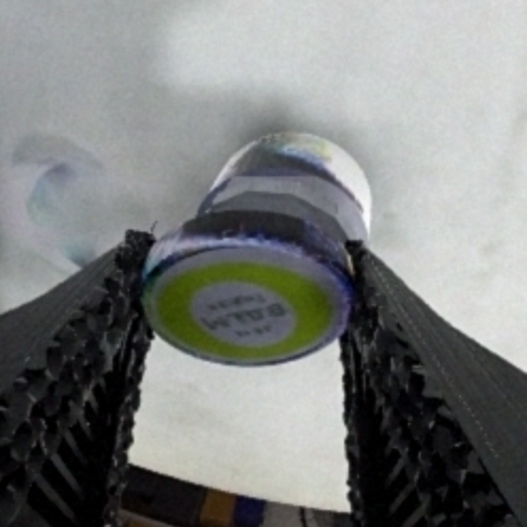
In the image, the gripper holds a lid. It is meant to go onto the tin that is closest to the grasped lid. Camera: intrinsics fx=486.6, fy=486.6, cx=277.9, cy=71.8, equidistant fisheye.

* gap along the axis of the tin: 10 mm
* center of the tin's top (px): [272, 261]

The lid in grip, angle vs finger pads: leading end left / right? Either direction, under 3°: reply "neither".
neither

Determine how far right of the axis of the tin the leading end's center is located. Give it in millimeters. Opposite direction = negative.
-3

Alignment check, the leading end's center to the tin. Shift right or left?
right
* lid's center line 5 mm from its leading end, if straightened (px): [240, 304]
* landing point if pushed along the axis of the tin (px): [258, 255]
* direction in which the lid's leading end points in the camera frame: [0.00, -0.42, 0.91]
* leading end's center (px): [247, 287]

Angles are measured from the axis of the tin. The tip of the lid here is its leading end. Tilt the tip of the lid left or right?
Right

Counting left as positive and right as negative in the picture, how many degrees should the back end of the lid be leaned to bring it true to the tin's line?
12°
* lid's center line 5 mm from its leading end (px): [245, 307]

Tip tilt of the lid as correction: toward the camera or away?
As correction, the tip should be tilted 4° away from the camera.

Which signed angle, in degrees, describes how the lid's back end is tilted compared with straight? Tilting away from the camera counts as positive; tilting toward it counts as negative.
+4°
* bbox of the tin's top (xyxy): [194, 191, 357, 319]
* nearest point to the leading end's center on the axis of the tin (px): [262, 294]
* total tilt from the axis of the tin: 13°
